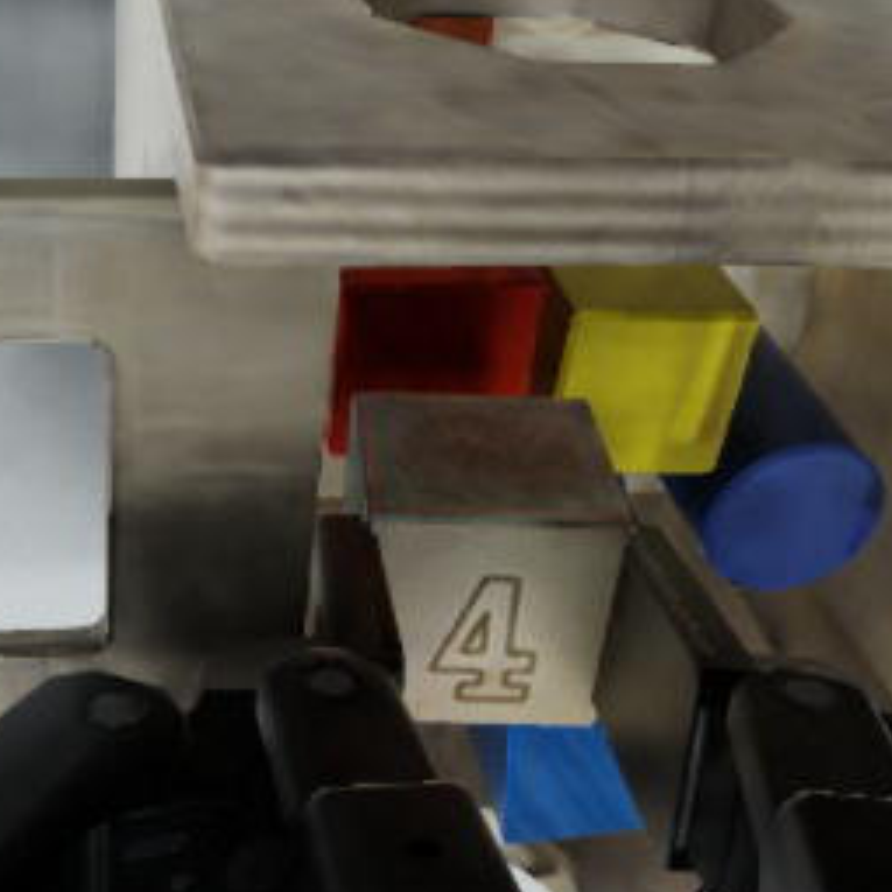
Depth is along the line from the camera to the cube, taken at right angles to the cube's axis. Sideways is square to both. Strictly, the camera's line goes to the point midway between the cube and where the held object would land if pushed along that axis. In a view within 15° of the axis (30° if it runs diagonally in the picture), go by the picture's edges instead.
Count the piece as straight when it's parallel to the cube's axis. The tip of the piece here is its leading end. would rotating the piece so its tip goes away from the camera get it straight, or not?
no
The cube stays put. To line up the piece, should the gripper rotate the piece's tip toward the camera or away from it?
Rotate the tip 5° toward the camera.
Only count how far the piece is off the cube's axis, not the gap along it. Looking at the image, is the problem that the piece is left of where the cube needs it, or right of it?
It's left of it.
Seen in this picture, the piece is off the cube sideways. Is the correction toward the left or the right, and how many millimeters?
Toward the right, 3.1 mm
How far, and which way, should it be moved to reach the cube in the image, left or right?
3.1 mm right
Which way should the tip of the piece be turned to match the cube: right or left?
Left
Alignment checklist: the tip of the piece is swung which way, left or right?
right
